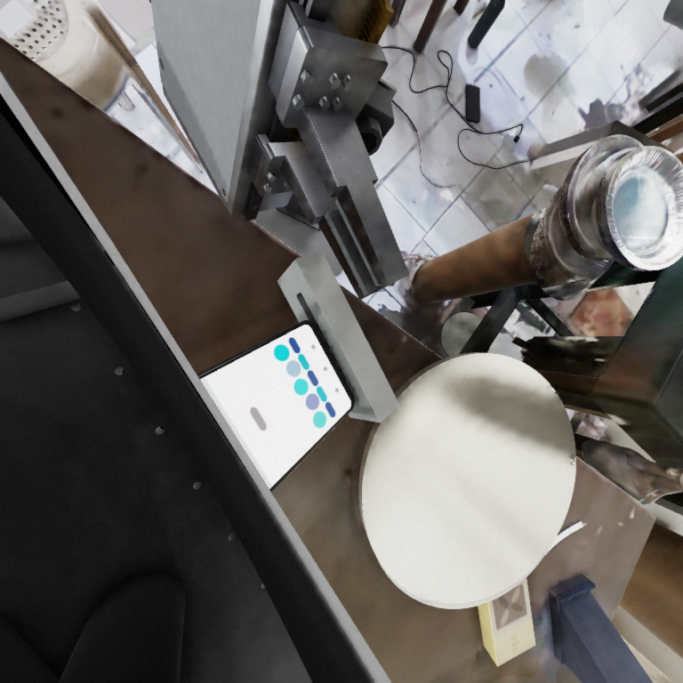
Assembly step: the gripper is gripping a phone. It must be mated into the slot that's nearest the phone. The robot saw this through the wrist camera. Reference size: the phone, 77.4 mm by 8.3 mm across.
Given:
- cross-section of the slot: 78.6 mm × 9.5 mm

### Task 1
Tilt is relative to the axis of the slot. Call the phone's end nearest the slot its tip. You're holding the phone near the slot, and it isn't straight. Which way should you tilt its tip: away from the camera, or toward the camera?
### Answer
toward
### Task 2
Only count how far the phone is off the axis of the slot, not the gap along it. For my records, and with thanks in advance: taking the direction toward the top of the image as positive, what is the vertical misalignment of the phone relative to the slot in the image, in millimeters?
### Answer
-20.2 mm
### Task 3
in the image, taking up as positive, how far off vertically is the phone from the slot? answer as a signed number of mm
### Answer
-20.2 mm
